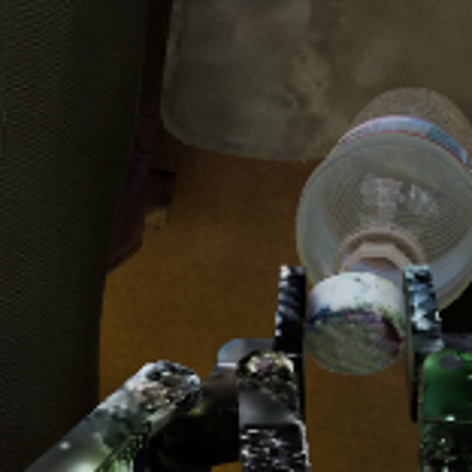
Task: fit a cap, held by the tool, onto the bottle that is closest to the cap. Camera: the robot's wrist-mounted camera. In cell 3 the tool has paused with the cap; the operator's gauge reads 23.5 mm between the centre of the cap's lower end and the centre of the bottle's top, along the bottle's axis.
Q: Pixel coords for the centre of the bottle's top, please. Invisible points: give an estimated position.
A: (375, 286)

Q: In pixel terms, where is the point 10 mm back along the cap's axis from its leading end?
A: (356, 339)

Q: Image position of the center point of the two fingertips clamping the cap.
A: (355, 300)

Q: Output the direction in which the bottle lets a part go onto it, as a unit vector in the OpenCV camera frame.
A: [0.09, -0.15, 0.99]

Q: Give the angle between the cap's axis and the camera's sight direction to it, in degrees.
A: 43

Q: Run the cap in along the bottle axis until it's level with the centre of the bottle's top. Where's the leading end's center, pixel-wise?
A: (366, 279)

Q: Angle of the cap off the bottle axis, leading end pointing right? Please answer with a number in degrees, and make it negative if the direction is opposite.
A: -12

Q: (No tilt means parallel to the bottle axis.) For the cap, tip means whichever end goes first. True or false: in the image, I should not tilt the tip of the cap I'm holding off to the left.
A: True

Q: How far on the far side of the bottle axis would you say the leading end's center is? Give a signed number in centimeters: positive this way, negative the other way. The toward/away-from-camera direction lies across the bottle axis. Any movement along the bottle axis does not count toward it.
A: -0.1

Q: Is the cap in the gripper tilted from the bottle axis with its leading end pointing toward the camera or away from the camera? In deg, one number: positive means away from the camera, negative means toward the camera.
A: -17
